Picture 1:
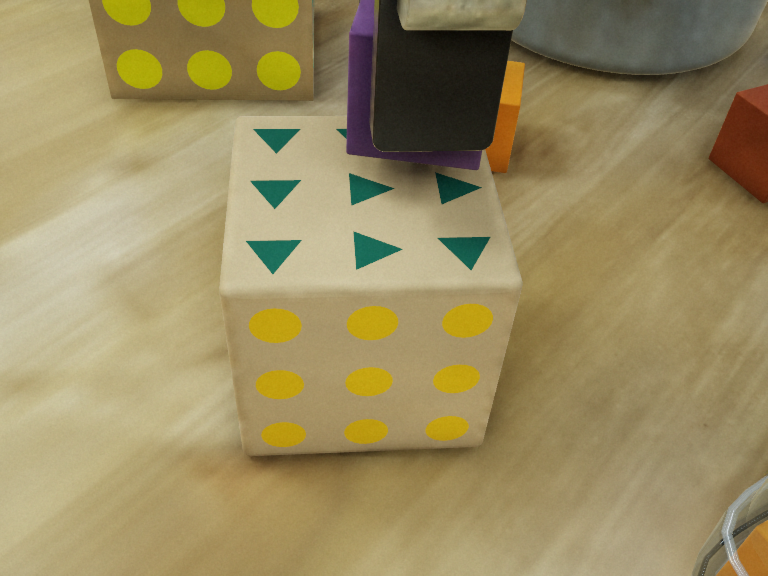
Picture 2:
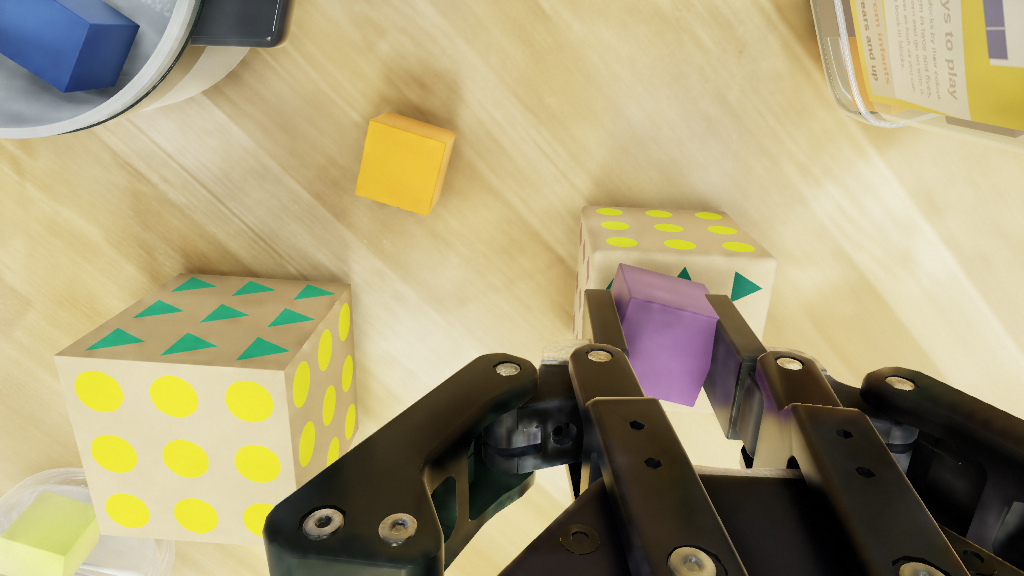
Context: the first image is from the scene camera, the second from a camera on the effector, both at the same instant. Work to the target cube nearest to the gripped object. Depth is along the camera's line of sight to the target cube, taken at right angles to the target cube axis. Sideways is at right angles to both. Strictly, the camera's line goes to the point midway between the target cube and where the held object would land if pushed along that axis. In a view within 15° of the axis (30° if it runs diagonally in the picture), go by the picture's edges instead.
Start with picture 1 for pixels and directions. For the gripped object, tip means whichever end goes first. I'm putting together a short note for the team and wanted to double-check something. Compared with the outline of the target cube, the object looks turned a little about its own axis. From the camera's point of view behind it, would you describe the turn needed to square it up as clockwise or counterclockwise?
Counterclockwise
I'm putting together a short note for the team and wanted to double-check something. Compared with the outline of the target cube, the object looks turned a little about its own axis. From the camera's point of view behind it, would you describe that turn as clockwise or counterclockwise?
Clockwise
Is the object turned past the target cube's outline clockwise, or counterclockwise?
clockwise
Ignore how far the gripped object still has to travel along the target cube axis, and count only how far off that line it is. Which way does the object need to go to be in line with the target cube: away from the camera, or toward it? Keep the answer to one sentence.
It needs to go toward the camera.
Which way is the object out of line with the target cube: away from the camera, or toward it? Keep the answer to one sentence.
It is out of line away from the camera.
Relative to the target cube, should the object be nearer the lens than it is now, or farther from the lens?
Nearer
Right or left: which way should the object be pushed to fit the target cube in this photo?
It should be pushed to the left.
